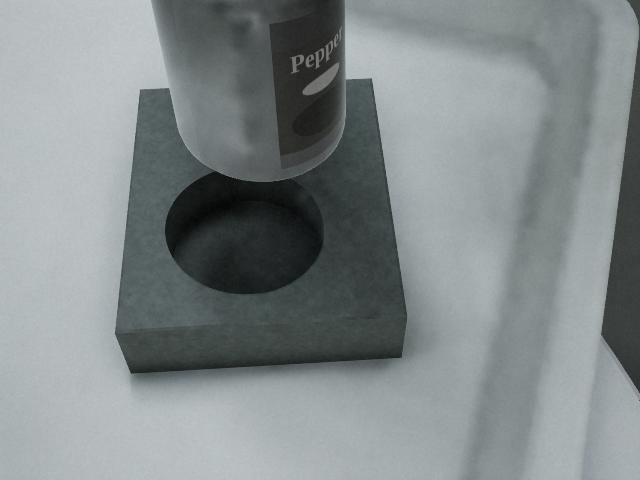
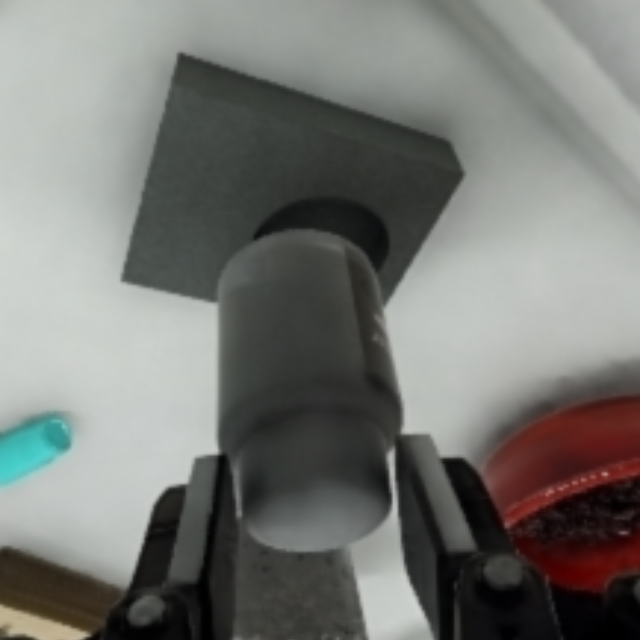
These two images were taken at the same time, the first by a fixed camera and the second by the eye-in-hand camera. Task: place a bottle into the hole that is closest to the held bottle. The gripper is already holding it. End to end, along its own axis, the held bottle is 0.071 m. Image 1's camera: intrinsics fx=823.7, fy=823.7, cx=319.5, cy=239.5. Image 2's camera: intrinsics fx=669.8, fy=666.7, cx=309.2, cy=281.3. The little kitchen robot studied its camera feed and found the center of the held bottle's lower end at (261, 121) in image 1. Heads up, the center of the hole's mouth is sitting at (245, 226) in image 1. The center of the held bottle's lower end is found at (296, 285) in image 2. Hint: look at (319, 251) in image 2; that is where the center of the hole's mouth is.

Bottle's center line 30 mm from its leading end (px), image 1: (253, 26)
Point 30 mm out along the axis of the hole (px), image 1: (235, 150)
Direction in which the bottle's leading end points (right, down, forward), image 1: [0.00, 0.60, 0.80]
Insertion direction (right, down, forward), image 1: [0.01, 0.61, 0.80]
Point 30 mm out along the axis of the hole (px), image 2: (327, 315)
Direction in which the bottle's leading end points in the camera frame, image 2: [-0.08, -0.65, 0.75]
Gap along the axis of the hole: 27.8 mm
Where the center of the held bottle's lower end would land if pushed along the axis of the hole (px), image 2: (292, 227)
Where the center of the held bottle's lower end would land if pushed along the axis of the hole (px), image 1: (267, 192)
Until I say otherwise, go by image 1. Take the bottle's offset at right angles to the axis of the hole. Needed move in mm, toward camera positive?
11.3 mm
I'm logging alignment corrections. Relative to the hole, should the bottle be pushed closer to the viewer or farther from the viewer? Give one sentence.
It should be pushed closer to the viewer.
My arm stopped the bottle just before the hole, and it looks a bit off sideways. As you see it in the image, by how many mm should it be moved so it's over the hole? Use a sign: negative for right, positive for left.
+7.2 mm
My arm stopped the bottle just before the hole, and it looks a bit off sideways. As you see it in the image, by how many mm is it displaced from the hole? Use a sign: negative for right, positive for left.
-7.2 mm
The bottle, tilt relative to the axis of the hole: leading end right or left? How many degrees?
Left, 0.3 deg
